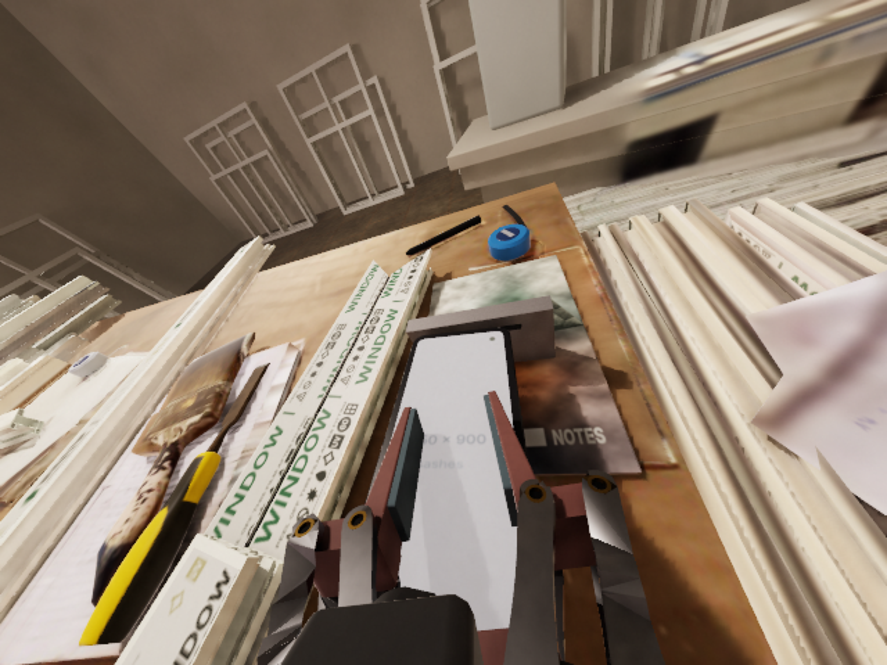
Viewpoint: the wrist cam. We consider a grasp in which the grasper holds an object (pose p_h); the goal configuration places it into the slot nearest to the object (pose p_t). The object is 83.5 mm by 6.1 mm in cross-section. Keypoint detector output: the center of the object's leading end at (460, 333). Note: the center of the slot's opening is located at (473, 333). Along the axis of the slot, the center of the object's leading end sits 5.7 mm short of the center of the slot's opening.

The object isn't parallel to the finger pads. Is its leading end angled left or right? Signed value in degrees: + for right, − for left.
9.5
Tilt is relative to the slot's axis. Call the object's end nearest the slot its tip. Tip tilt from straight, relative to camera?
10.5° away from the camera.
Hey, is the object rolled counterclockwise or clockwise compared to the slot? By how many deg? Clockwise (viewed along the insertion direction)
Clockwise, 5.0°
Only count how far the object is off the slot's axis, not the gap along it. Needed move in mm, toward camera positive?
-6.1 mm
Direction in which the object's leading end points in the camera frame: [0.11, -0.63, 0.77]
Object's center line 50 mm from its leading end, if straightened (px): (456, 384)
